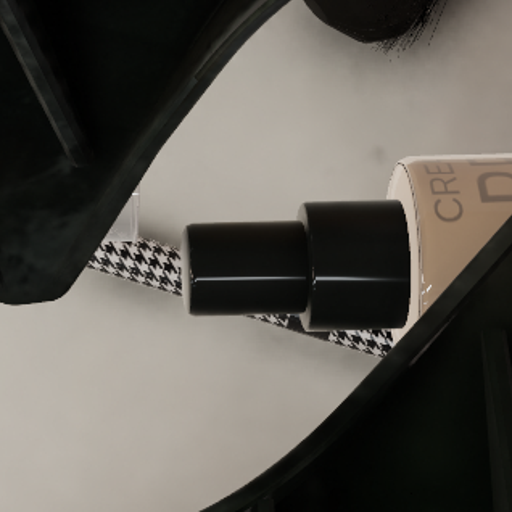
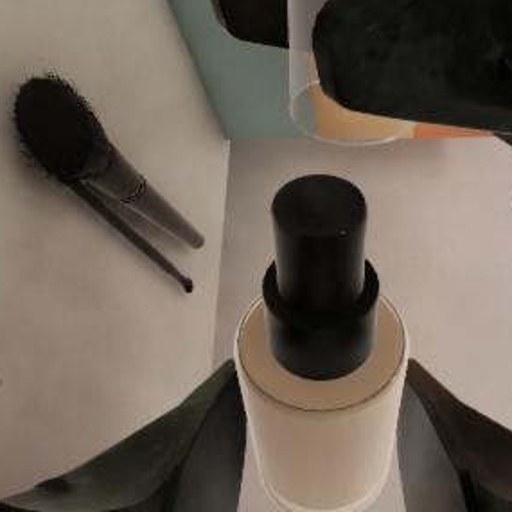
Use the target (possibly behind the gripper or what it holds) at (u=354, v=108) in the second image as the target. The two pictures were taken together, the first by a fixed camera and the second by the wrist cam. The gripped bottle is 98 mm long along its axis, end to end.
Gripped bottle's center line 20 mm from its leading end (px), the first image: (299,266)
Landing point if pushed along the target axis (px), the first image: (134,269)
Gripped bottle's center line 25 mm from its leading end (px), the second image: (321,297)

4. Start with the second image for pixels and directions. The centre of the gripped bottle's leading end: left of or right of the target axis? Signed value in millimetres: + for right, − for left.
-5.8

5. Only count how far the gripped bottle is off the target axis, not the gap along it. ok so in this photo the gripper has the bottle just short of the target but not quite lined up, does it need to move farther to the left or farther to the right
farther to the right
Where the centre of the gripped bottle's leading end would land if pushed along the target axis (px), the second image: (318,158)

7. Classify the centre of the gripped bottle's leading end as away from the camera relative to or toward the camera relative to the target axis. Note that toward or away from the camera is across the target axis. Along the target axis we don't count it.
Toward

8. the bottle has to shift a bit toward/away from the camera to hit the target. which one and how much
away, 14.8 mm
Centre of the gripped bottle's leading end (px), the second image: (319,201)
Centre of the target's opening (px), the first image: (135,178)
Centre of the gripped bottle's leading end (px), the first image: (184,270)
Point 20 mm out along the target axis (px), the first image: (251,178)

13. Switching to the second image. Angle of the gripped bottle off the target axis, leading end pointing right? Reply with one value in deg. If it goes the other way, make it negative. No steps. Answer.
0

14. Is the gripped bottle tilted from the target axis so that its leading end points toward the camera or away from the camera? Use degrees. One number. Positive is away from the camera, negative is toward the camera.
-2

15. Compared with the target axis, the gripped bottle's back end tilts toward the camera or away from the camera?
Away
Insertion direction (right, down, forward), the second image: [0.02, -0.71, -0.70]
